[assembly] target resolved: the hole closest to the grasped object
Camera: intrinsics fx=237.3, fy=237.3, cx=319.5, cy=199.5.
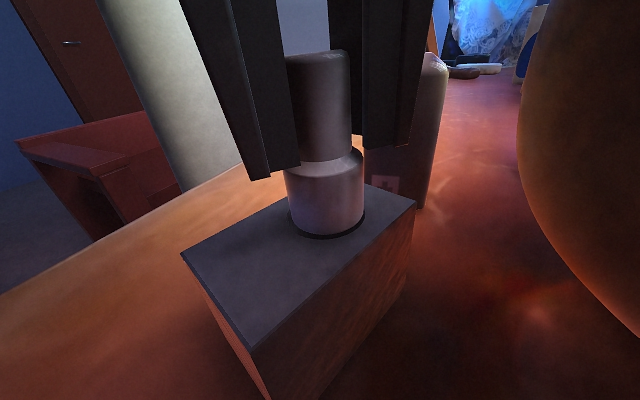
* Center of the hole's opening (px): (325, 213)
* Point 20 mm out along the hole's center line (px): (320, 159)
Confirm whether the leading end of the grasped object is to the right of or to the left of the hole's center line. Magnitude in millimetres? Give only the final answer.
0.7 mm right
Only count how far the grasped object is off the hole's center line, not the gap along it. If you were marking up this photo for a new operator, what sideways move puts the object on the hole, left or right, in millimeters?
Left, 0.7 mm
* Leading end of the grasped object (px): (327, 212)
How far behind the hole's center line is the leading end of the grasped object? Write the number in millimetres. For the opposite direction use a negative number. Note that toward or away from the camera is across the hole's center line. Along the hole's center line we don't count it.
-1.7
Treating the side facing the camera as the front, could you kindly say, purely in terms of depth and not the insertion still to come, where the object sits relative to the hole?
In front of it
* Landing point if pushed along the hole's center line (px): (327, 215)
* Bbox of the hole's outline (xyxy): [286, 193, 365, 239]
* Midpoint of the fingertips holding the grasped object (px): (320, 138)
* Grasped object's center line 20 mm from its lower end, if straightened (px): (322, 156)
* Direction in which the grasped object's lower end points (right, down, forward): [0.10, 0.84, 0.53]
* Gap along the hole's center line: 1.4 mm
